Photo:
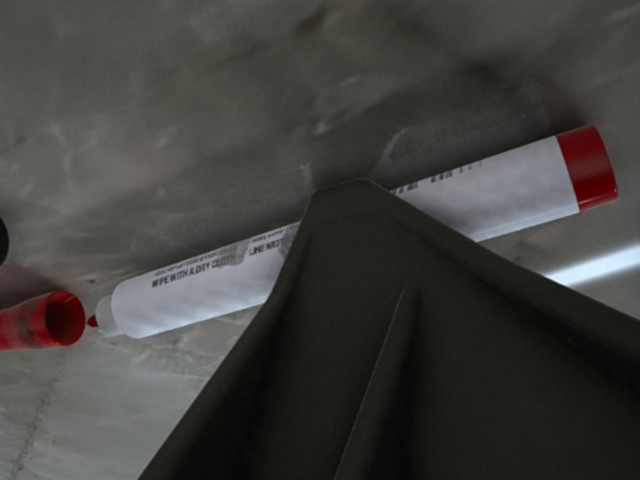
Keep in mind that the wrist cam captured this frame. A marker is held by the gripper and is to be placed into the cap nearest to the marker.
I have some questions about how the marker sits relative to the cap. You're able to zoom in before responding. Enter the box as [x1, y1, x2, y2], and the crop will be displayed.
[0, 230, 230, 460]
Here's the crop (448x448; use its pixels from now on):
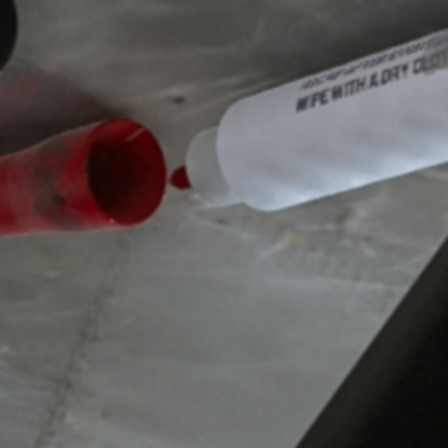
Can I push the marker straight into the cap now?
Not yet. Tilt the marker's back end 4 degrees down in the image and 4 degrees away from the camera, pivoting on its leading end. Move the marker 2.5 mm up in the image. Then slide it straight in.
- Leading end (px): (170, 182)
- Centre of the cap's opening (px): (127, 171)
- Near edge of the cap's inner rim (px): (87, 179)
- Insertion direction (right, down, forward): [-0.92, 0.21, 0.33]
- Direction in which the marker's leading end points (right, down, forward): [-0.88, 0.28, 0.39]
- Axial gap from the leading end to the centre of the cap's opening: 6.9 mm
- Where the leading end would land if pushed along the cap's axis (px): (127, 190)
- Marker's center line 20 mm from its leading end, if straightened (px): (301, 155)
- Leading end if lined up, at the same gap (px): (169, 162)
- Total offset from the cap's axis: 2.5 mm
